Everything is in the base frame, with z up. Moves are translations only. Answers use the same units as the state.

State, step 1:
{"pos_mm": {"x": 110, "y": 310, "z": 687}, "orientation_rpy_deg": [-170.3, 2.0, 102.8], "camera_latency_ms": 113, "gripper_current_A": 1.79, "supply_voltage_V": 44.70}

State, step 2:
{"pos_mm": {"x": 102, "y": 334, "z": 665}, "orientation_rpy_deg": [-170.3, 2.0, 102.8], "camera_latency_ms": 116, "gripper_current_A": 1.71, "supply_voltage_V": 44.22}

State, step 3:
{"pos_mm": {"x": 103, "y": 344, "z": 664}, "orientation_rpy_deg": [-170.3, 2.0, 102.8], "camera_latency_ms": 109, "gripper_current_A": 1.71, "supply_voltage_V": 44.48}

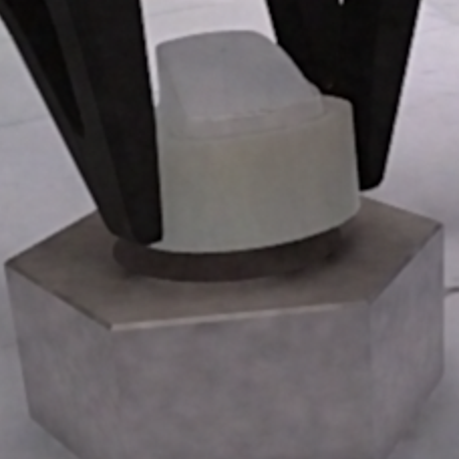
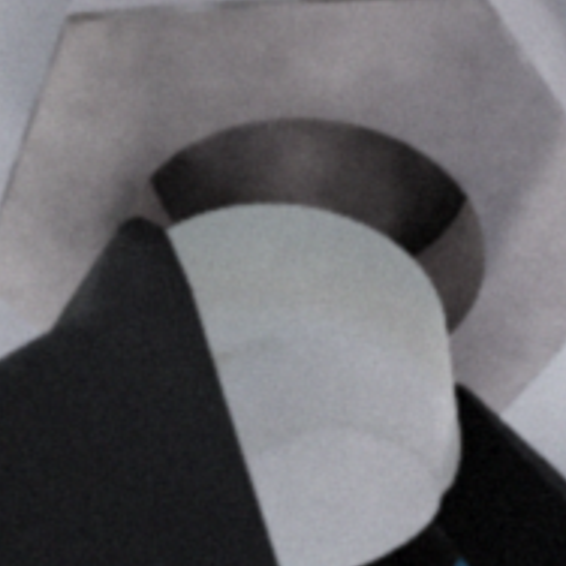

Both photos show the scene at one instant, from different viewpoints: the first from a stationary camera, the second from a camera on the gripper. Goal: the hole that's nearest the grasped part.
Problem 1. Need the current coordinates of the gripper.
{"x": 103, "y": 344, "z": 664}
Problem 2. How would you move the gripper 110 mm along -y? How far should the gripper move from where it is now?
{"x": 0, "y": -110, "z": 0}
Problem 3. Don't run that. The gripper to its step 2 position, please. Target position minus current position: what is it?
{"x": -1, "y": -10, "z": 1}
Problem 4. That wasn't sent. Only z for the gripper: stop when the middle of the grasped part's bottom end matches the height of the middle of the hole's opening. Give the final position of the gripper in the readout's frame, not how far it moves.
{"x": 103, "y": 344, "z": 659}
